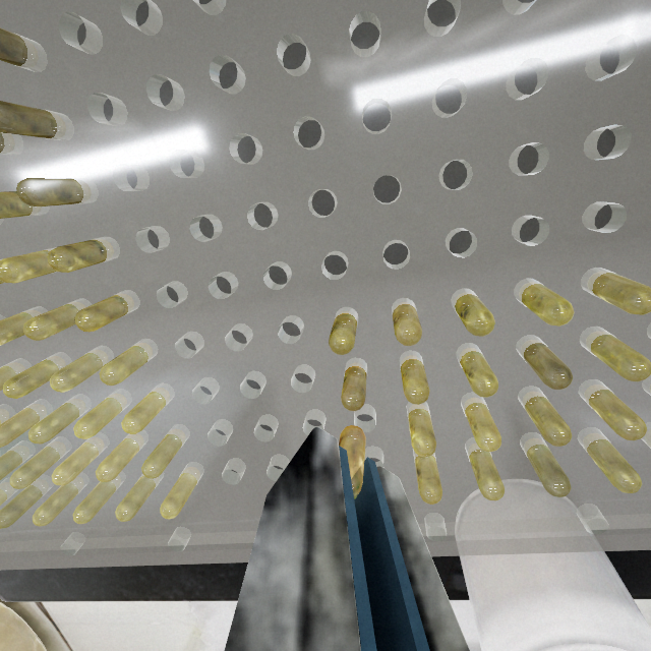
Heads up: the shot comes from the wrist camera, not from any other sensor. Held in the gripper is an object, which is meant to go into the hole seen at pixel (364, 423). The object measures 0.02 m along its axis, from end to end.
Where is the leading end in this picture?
[353, 430]
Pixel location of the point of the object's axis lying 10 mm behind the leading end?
[350, 461]
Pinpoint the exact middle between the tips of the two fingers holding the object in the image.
[333, 488]
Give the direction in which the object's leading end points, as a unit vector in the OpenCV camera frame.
[0.13, -0.41, 0.90]
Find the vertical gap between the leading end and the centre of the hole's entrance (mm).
17
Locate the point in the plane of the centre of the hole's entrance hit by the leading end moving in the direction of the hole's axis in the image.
[357, 392]
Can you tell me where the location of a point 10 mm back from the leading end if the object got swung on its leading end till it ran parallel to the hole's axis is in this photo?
[350, 458]
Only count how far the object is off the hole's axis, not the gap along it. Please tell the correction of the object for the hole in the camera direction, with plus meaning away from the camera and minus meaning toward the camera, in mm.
+10 mm
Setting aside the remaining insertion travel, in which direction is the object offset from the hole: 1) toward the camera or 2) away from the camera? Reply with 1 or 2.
1
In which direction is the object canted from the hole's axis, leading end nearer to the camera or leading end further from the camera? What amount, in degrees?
4° nearer
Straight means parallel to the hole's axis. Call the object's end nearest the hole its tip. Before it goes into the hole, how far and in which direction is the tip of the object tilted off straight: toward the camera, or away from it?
4° toward the camera
